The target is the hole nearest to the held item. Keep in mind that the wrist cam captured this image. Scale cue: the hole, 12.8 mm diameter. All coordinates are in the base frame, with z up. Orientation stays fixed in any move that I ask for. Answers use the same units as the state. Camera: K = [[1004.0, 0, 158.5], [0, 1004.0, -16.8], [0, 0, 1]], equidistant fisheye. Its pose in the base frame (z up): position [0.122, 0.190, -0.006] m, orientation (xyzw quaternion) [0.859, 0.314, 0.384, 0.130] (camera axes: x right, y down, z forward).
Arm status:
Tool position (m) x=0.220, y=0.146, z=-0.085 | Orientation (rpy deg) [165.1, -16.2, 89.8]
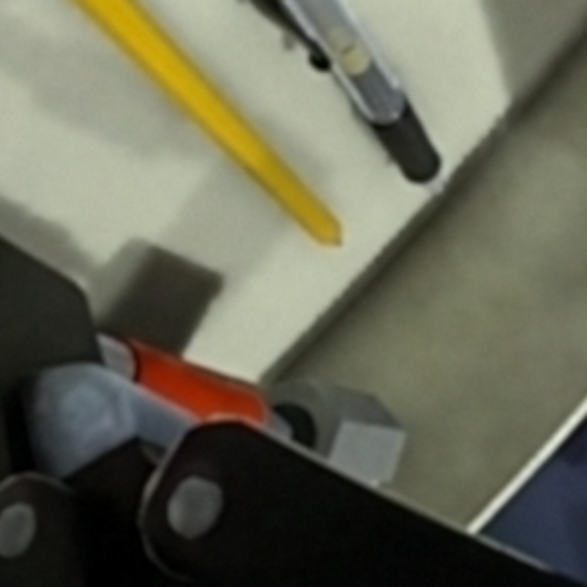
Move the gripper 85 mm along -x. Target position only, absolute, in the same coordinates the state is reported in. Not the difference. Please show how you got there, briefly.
Now at x=0.220, y=0.146, z=-0.085
Move by x=-0.085, y=0.000, z=0.000
x: 0.220 - 0.085 = 0.135
y: 0.146 + 0.000 = 0.146
z: -0.085 + 0.000 = -0.085
=> x=0.135, y=0.146, z=-0.085
